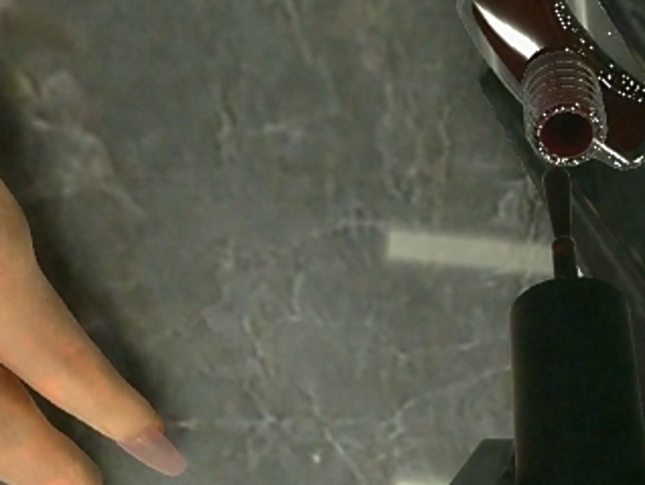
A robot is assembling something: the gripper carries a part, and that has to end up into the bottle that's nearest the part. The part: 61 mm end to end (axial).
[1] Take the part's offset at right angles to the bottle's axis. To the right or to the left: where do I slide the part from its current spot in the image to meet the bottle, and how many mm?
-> To the right, 1.9 mm
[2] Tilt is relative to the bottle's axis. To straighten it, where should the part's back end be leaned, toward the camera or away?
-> It should be leaned toward the camera.
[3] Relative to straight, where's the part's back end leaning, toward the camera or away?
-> It's leaning away from the camera.
